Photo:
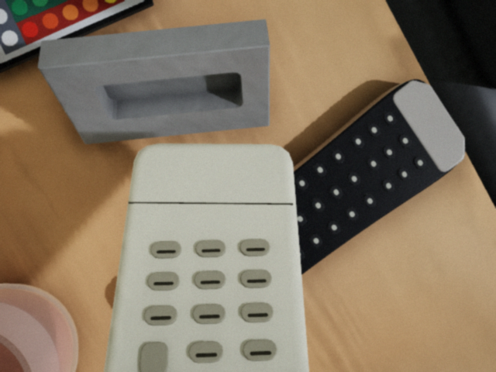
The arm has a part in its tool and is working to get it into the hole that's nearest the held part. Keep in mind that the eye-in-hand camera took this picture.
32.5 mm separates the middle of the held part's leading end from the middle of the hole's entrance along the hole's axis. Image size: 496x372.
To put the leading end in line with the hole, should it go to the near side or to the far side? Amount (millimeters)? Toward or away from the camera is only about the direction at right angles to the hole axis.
3.9 mm to the far side
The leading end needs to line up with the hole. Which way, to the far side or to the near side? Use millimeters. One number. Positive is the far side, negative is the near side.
+3.9
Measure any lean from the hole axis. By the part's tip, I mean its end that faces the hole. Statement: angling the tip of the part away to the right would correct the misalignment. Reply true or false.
false
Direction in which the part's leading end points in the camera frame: [-0.02, -0.83, 0.56]
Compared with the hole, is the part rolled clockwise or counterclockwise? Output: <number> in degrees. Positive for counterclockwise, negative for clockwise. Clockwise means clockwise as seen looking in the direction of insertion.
-4
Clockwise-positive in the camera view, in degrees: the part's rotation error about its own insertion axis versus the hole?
4°
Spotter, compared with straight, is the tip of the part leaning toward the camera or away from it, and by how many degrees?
Away from the camera, 5°
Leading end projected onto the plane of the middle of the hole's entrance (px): (209, 90)
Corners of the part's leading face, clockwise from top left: (144, 140), (281, 140), (277, 172), (152, 173)
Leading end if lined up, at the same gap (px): (173, 164)
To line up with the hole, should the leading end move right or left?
Left
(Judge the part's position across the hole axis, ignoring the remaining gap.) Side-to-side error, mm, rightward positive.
15.6 mm
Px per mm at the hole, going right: 2.4
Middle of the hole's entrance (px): (171, 97)
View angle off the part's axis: 53°
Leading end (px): (214, 157)
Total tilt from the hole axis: 7°
